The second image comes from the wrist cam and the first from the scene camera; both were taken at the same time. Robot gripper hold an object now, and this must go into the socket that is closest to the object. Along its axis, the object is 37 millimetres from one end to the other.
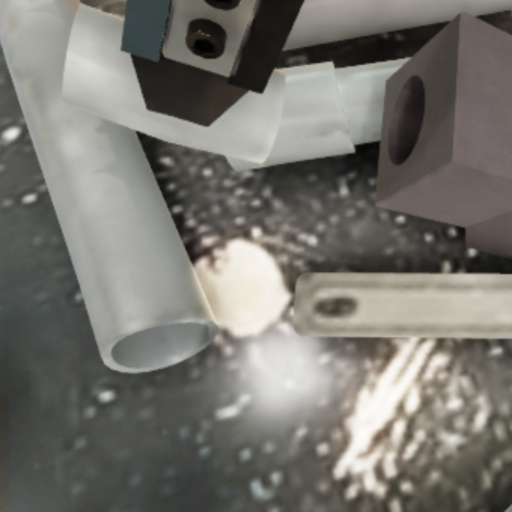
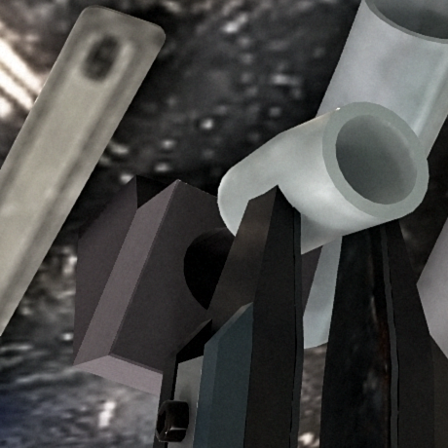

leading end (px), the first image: (271, 117)
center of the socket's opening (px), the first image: (405, 120)
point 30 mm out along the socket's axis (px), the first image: (286, 79)
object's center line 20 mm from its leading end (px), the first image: (172, 85)
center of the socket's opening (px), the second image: (235, 274)
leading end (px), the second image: (271, 207)
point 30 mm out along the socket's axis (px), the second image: (299, 248)
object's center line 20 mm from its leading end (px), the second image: (324, 183)
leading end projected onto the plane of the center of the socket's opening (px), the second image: (209, 240)
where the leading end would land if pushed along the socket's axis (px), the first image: (394, 154)

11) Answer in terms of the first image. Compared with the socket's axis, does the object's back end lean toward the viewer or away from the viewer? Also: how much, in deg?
1 degree toward

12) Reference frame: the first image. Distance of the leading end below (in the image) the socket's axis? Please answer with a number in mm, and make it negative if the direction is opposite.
9

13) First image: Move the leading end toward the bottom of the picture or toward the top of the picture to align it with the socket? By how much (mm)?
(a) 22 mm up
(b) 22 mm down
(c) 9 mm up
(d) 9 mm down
c

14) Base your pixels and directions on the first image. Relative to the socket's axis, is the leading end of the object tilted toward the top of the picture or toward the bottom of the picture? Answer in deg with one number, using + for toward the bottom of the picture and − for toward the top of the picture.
1

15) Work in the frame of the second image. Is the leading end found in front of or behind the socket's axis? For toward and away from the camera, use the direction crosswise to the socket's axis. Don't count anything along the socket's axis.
in front

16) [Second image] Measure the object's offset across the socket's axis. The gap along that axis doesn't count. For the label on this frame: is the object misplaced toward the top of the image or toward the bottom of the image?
Top

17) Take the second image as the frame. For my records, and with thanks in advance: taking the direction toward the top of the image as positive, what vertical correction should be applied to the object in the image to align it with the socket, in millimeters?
-9 mm
